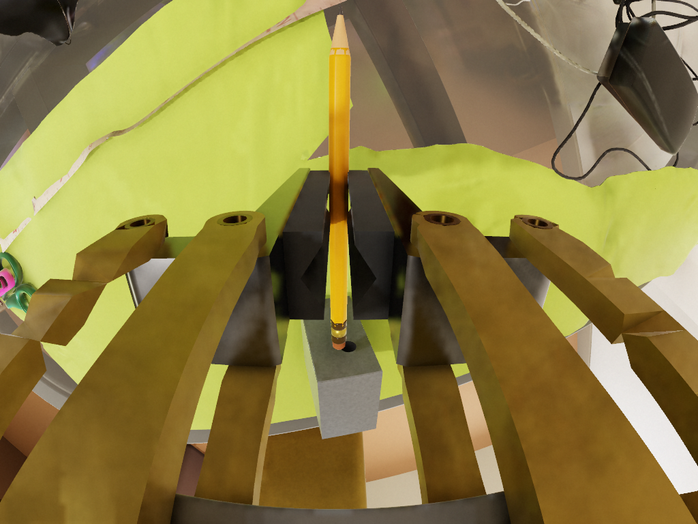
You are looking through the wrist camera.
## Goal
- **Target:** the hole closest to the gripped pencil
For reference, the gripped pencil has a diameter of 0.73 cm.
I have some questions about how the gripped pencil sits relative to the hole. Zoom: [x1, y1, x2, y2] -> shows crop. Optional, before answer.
[310, 280, 410, 380]
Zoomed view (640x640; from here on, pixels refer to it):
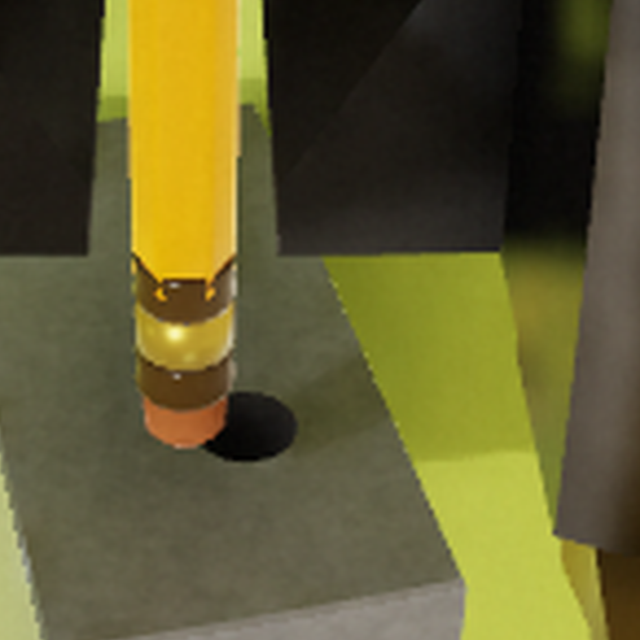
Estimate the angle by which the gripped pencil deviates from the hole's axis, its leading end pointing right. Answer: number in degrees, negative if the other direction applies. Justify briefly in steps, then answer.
Leading end at (185, 430)
30 mm back along its center line: (183, 113)
If it were straight, that would be at (182, 110)
The difference has a component of 1.7 px right
At about 14.75 px/mm, that's 1.7 / 14.75 = 0.1 mm
Its rear end leans asin(0.1 / 30) = 0° that way
Answer: 0
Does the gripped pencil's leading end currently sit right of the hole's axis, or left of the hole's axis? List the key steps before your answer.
Leading end at (185, 430), hole at (245, 426)
Gap along the axis ≈ 5.7 mm
Pushed straight in, it lands at (185, 483)
Its miss has a component of 59.7 px left
Scale that way ≈ 12.74 px/mm
Offset = 59.7 / 12.74 = 4.7 mm
Answer: Left
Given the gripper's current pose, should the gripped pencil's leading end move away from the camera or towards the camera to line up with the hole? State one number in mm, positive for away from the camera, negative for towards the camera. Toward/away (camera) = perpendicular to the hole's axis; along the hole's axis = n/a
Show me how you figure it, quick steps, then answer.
Leading end at (185, 430), hole at (245, 426)
Gap along the axis ≈ 5.7 mm
Pushed straight in, it lands at (185, 483)
Its miss has a component of 56.5 px towards the camera
Scale that way ≈ 8.7 px/mm
Offset = 56.5 / 8.7 = 6.5 mm
Answer: 6.5
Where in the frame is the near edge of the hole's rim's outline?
(245, 462)
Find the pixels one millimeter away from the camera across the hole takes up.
8.5
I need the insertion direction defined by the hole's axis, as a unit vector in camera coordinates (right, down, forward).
[-0.01, 0.87, 0.49]
